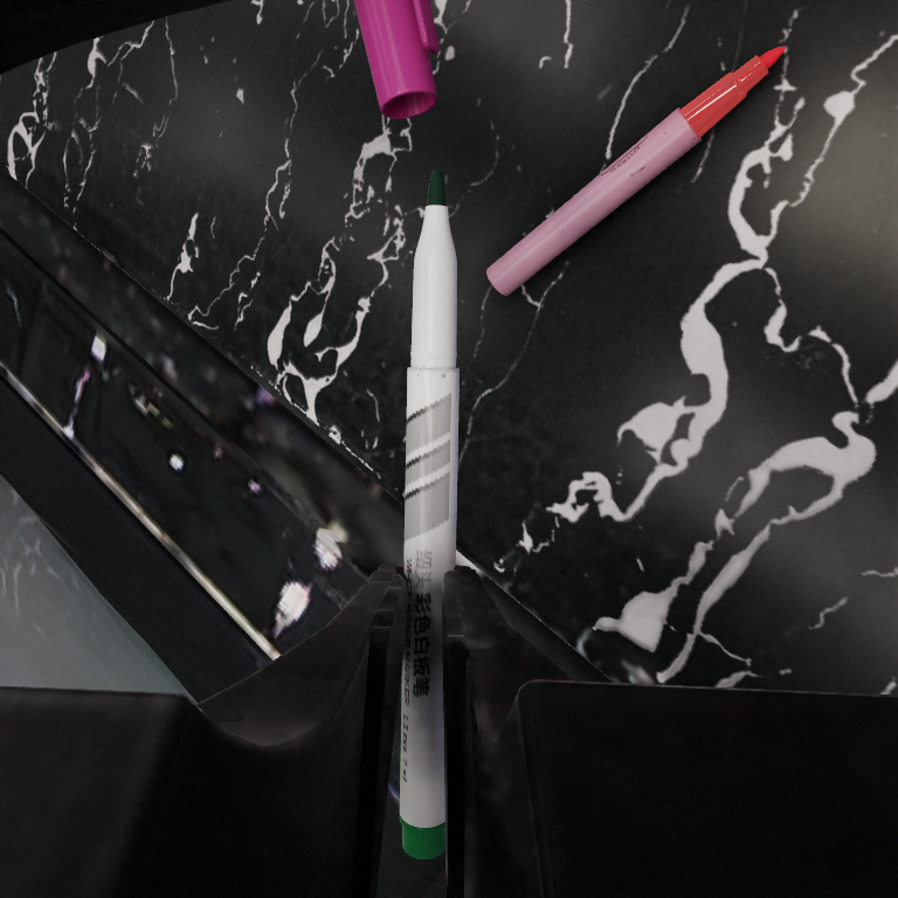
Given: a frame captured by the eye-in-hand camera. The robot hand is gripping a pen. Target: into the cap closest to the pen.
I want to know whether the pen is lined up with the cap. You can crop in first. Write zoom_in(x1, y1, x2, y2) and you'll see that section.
zoom_in(300, 20, 670, 390)
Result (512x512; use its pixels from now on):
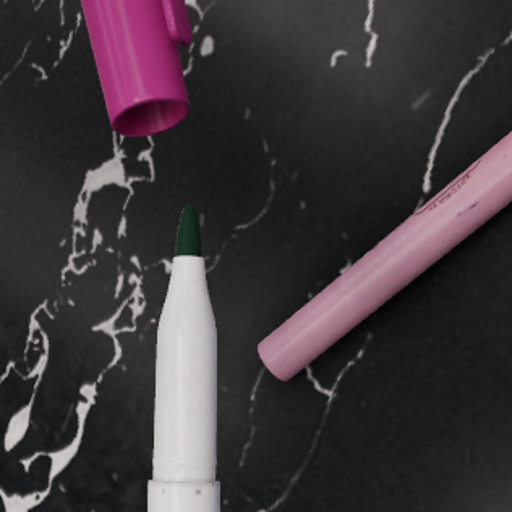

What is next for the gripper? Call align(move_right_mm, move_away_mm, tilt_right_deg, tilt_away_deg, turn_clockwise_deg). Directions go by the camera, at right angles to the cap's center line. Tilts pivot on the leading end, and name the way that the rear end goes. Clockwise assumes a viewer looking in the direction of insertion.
align(-2.4, 2.4, 15, -7, 0)

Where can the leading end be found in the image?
(189, 204)

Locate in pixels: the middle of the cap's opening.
(150, 118)

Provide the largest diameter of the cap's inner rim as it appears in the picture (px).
70

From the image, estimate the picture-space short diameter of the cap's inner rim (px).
31

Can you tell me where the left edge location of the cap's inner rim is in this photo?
(117, 126)

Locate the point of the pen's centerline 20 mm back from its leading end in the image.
(186, 360)

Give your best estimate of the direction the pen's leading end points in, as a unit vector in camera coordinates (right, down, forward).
[0.02, -0.99, -0.16]

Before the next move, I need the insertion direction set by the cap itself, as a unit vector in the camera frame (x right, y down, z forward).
[-0.22, -0.97, -0.02]

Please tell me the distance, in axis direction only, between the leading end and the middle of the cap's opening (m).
0.0131

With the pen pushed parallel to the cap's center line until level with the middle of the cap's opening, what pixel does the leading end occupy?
(167, 105)

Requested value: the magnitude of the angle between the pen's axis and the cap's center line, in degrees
16
